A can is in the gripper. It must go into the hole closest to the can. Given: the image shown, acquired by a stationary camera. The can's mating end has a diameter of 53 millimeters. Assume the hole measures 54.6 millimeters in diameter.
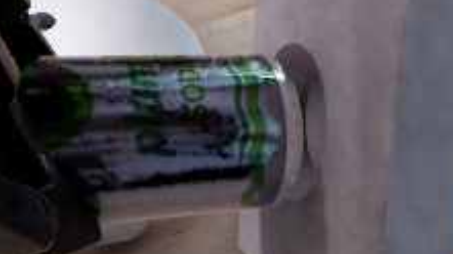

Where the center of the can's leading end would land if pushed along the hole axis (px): (286, 128)

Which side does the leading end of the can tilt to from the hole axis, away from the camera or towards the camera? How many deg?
Towards, 2°

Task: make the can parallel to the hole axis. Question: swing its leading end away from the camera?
Yes
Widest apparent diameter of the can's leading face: 131 px
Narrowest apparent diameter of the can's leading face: 50 px

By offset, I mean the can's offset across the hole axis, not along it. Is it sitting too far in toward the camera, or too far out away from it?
Too far out away from it

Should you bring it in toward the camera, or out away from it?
In toward the camera
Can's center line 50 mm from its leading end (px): (135, 137)
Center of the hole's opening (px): (289, 120)
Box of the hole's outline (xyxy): [259, 43, 326, 199]
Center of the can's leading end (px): (278, 128)
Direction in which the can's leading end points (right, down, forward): [0.93, -0.03, 0.37]
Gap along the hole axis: 3 mm

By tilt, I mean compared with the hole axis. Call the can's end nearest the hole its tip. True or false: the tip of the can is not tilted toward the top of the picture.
False

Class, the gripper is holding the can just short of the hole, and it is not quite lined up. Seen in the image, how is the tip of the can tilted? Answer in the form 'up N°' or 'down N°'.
up 3°
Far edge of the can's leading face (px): (255, 128)
